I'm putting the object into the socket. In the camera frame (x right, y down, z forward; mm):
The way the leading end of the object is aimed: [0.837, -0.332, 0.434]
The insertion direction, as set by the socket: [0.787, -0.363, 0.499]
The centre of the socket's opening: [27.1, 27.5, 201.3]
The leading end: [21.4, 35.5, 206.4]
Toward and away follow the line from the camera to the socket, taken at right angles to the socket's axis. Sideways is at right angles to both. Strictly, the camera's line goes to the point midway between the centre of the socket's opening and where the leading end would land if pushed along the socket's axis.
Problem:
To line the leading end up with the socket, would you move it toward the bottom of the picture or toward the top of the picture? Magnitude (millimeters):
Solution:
up, 3 mm
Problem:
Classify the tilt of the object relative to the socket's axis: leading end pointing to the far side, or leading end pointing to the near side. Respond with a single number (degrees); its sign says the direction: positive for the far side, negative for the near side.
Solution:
-3
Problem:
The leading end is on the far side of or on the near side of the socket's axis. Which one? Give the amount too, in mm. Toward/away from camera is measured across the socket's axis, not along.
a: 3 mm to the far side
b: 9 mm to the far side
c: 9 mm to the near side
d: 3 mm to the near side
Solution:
b
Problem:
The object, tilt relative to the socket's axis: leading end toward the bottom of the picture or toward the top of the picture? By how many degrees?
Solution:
down, 4°
